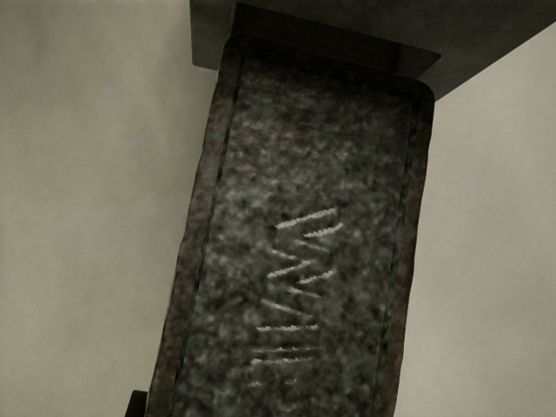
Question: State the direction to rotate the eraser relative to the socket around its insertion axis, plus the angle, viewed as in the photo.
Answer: counterclockwise, 3°
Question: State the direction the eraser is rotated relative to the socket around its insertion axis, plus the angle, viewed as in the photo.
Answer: clockwise, 3°
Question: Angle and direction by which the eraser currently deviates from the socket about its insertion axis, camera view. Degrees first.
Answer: 3° clockwise
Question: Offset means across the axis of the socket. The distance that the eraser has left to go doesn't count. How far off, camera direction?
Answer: 5 mm too close to the camera.
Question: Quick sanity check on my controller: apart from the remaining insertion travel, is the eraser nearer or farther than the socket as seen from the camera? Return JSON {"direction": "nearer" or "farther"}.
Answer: {"direction": "nearer"}
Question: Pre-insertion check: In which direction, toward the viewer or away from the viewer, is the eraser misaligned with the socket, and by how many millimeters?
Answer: Toward the viewer, 5 mm
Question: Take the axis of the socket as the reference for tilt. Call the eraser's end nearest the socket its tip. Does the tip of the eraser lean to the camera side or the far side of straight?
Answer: It leans to the far side, by 3°.
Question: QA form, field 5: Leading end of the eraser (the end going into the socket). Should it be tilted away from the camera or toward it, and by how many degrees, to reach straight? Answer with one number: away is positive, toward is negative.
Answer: -3°
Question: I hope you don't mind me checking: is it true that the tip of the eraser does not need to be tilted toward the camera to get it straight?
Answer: No
